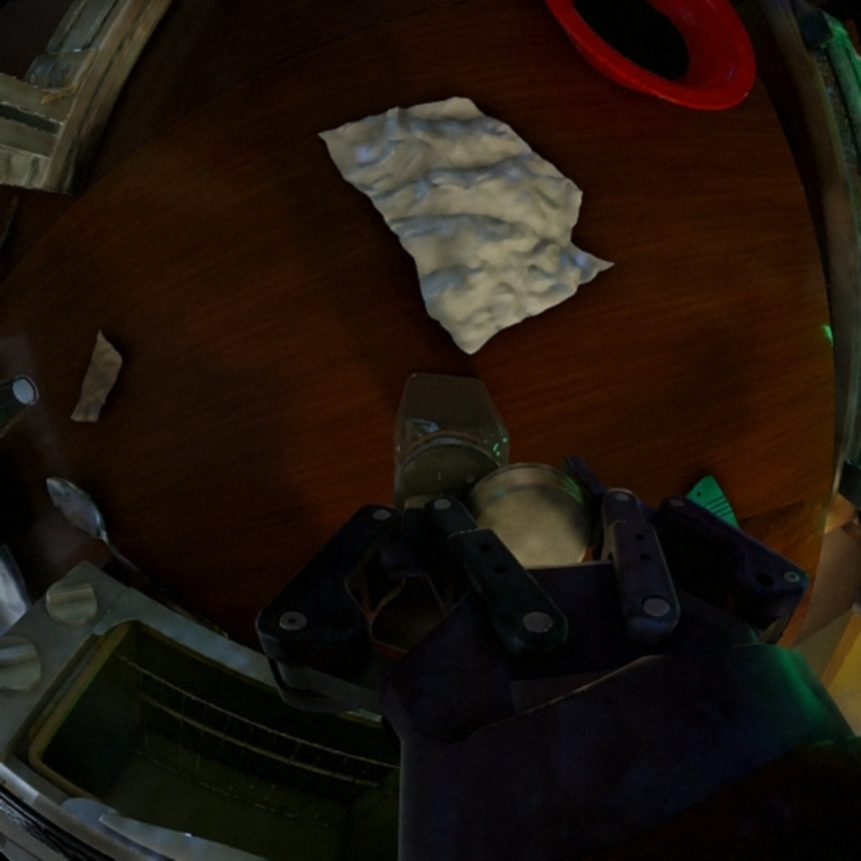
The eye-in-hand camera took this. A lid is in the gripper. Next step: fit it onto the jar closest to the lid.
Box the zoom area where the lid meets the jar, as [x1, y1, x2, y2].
[360, 290, 780, 710]
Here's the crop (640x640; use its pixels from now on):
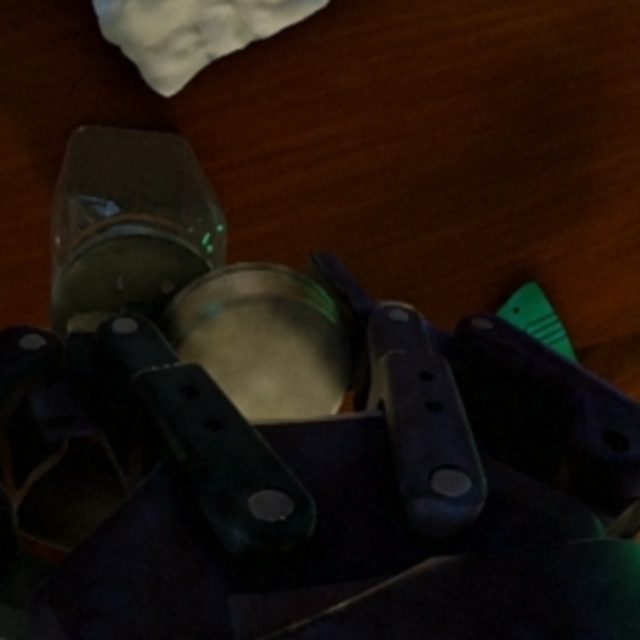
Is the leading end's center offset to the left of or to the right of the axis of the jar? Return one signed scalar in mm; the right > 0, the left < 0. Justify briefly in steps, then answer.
Leading end at x=250, y=353, jar at x=140, y=325
Gap along the axis ≈ 2.5 mm
Pushed straight on, it lands at x=247, y=347
Its miss has a component of 95.9 px to the right
Scale that way ≈ 4.4 px/mm
Offset = 95.9 / 4.4 = 21.8 mm
Answer: 21.8
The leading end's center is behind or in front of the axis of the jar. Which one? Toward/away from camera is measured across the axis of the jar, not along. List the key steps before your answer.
Leading end at x=250, y=353, jar at x=140, y=325
Gap along the axis ≈ 2.5 mm
Pushed straight on, it lands at x=247, y=347
Its miss has a component of 52.9 px away from the viewer
Scale that way ≈ 3.78 px/mm
Offset = 52.9 / 3.78 = 14.0 mm
Answer: behind
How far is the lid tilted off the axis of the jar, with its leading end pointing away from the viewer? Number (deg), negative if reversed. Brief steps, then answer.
If it were straight, the lid would be seen about 33° from end-on
It's seen about 37° from end-on
Its tail end leans 37 - 33 = 4° away from the viewer, so its leading end points toward the viewer
Answer: -4
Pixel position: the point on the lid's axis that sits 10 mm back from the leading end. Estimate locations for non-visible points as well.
x=258, y=378
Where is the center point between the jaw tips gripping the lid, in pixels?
x=225, y=283
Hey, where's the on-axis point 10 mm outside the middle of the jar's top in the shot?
x=144, y=347
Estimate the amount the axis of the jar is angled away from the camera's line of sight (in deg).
28°
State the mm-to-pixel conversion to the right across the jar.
4.5
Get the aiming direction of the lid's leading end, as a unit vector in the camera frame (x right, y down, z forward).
[0.00, -0.38, 0.93]
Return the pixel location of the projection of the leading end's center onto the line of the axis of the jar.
x=141, y=330
